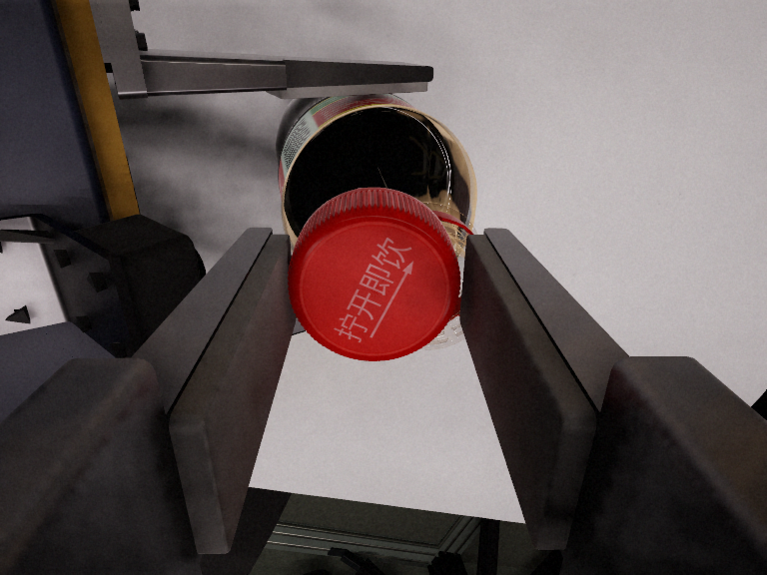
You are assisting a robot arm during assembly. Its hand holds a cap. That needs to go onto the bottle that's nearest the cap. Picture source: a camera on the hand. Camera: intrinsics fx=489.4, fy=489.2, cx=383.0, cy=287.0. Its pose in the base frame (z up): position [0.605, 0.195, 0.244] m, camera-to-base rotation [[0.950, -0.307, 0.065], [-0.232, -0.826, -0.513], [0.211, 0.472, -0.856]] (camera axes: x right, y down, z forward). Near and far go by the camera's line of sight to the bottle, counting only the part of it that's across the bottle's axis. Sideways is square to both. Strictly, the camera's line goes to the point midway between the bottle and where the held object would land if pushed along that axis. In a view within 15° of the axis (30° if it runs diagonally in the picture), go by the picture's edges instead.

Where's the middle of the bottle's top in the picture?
(439, 302)
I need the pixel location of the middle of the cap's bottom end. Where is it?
(374, 263)
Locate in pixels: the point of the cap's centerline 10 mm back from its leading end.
(374, 286)
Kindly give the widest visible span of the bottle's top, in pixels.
119
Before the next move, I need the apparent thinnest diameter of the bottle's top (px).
96
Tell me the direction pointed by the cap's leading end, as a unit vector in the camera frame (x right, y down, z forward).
[-0.03, -0.43, 0.90]
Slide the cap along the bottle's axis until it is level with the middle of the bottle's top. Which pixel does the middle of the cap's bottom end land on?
(371, 257)
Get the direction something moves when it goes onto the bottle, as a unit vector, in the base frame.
[0.00, 0.00, -1.00]
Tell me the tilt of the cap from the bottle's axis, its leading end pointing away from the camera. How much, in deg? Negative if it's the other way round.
8
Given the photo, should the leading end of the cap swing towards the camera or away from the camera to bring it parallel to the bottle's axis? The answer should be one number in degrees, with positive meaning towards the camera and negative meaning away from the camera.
8
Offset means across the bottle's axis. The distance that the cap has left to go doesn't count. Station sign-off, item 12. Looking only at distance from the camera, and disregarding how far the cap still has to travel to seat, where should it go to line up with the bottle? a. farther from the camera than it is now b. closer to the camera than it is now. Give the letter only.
a
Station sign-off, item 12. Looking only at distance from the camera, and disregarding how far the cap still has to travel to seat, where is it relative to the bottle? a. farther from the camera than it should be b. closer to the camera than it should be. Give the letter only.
b
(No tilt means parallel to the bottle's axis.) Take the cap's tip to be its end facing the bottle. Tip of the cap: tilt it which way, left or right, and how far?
8° to the left
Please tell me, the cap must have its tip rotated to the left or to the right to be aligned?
To the left.
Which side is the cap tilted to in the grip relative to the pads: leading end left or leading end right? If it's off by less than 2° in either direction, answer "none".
none
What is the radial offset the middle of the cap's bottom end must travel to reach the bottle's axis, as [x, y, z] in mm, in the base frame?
[11.4, -15.1, 0.0]
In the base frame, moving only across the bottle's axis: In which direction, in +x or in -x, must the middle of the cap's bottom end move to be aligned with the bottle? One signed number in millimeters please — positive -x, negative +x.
-11.4
